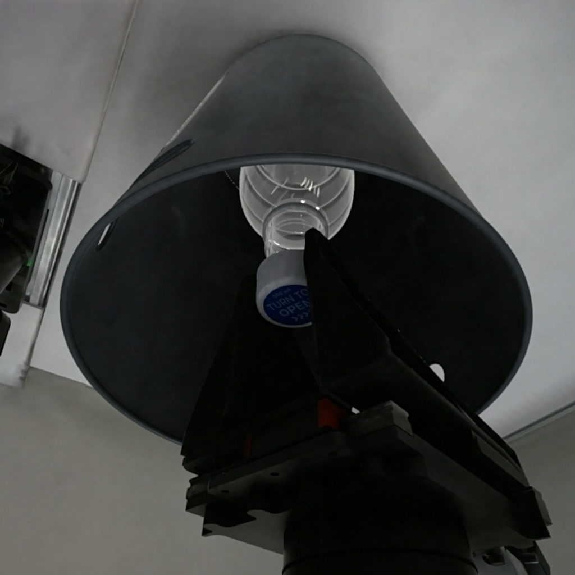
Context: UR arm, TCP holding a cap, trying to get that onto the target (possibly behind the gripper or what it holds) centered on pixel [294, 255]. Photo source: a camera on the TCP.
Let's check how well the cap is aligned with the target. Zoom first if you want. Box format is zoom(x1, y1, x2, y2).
zoom(250, 220, 360, 330)
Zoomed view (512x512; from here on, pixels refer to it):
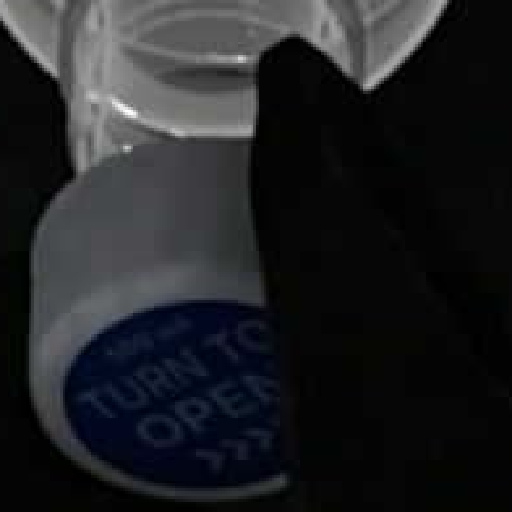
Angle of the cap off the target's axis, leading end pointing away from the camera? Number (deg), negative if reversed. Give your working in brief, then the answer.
If it were straight, the cap would be seen about 41° from end-on
It's seen about 45° from end-on
Its back end leans 45 - 41 = 4° further from the camera, so its leading end points nearer to the camera
=> -4
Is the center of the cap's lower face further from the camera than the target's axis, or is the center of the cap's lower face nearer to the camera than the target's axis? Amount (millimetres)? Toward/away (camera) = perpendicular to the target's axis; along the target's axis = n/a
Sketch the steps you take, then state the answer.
Leading end at (202, 263), target at (207, 163)
Gap along the axis ≈ 12.4 mm
Pushed straight on, it lands at (205, 179)
Its miss has a component of 16.6 px further from the camera
Scale that way ≈ 8.3 px/mm
Offset = 16.6 / 8.3 = 2.0 mm
=> Further, 2.0 mm
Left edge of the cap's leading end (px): (31, 262)
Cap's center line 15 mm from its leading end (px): (205, 386)
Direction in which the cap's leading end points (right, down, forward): [-0.01, -0.72, 0.69]
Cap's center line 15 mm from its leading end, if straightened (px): (198, 377)
